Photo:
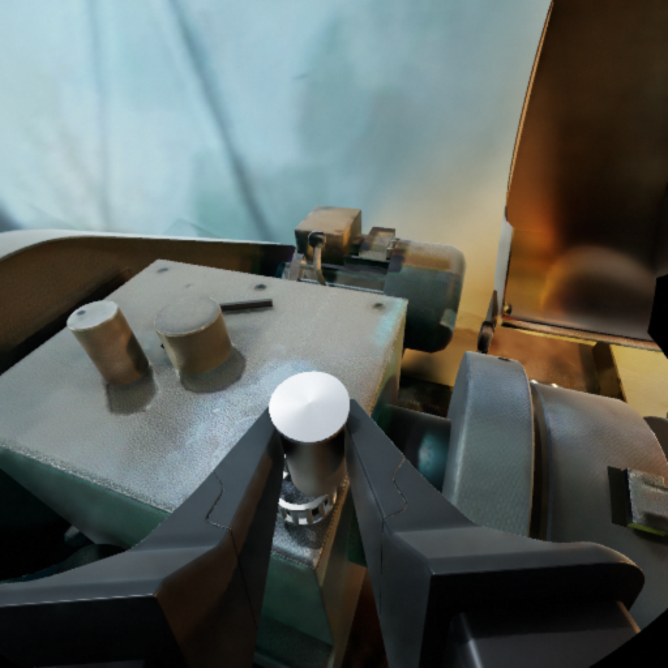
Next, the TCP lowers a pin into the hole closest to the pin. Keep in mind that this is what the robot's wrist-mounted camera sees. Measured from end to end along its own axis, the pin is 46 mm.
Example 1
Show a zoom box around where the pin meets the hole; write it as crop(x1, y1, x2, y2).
crop(230, 360, 450, 580)
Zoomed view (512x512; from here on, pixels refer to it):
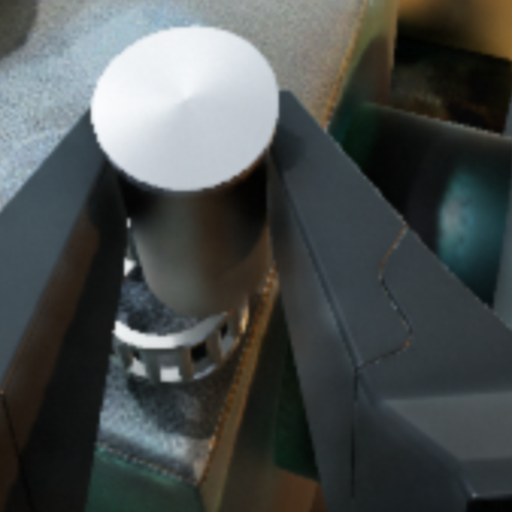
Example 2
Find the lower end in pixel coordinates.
[205, 252]
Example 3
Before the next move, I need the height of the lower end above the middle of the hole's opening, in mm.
2.0 mm
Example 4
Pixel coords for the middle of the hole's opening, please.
[165, 270]
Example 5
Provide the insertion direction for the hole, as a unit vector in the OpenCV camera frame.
[0.05, 0.75, 0.66]
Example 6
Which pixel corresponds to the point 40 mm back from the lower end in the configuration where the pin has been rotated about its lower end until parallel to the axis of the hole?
[179, 90]
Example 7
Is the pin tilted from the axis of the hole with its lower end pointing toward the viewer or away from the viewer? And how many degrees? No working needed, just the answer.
away, 7.6 degrees
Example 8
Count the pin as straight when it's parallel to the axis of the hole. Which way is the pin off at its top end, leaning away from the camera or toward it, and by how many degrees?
Toward the camera, 7.6°
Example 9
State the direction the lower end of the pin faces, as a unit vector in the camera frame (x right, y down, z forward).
[0.02, 0.66, 0.75]
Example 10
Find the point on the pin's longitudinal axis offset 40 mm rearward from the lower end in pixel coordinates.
[188, 125]
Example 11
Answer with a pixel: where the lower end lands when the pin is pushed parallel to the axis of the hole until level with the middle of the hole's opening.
[206, 259]
